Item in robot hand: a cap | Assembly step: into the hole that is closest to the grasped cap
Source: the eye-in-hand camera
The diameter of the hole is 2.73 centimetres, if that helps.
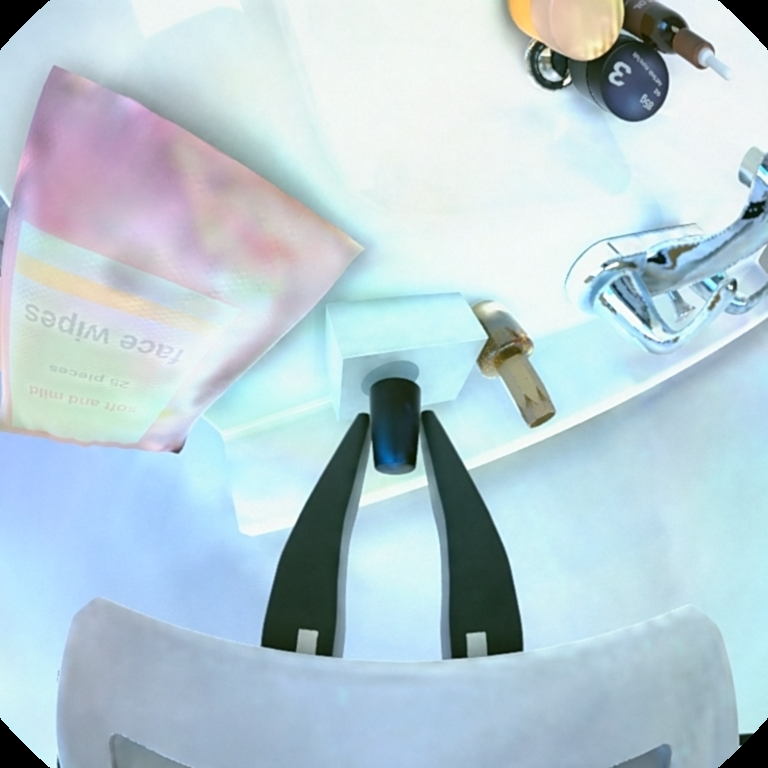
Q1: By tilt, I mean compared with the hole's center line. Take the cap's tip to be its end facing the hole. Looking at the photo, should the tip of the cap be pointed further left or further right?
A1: It should be pointed further left.

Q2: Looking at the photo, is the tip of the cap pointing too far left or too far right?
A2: It's pointing too far right.

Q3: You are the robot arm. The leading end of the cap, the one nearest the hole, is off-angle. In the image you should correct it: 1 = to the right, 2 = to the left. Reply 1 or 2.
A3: 2
